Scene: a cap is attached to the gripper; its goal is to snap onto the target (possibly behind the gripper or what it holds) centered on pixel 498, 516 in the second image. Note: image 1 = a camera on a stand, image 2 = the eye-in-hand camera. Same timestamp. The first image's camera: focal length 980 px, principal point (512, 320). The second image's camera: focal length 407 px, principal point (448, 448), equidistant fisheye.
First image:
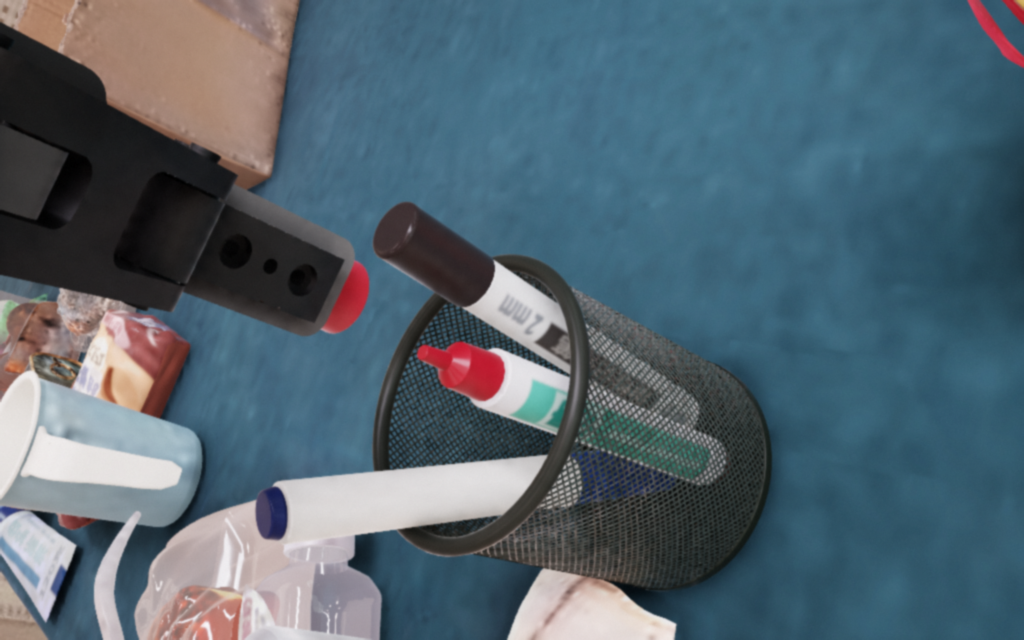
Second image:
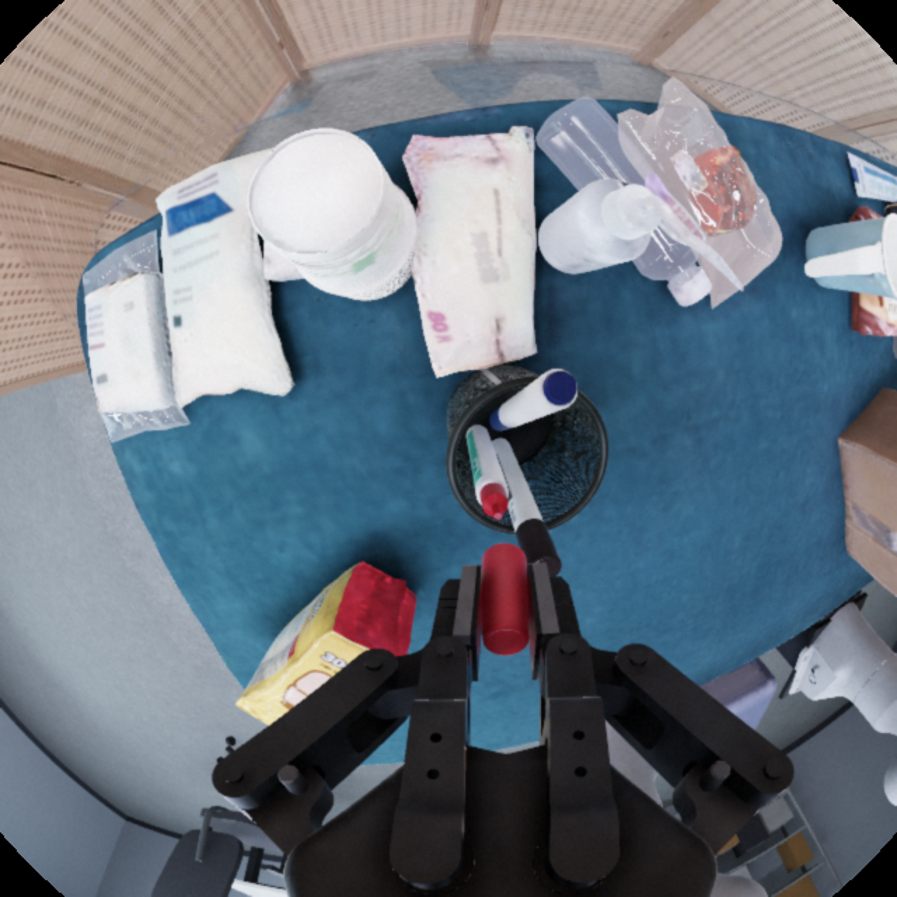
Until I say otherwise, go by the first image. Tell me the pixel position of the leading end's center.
(342, 297)
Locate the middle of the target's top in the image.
(421, 352)
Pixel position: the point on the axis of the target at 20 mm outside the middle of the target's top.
(356, 326)
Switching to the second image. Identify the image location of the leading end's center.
(504, 561)
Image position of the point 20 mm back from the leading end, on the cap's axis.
(504, 594)
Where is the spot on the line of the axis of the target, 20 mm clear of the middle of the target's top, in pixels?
(506, 539)
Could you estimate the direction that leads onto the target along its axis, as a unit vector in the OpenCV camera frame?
[-0.05, -0.32, 0.95]
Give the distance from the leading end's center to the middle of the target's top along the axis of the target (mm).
27.7 mm
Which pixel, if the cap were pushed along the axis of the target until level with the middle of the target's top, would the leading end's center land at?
(493, 526)
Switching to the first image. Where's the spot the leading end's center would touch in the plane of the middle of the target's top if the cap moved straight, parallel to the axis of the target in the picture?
(435, 334)
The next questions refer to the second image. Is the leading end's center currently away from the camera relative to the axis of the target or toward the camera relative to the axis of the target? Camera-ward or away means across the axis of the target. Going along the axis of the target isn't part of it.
Away
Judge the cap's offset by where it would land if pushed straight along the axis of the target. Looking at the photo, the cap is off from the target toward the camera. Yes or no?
No
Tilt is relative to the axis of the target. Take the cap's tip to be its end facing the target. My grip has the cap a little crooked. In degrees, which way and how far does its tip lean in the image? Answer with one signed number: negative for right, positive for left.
-8°
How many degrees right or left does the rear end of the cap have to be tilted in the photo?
8° right.
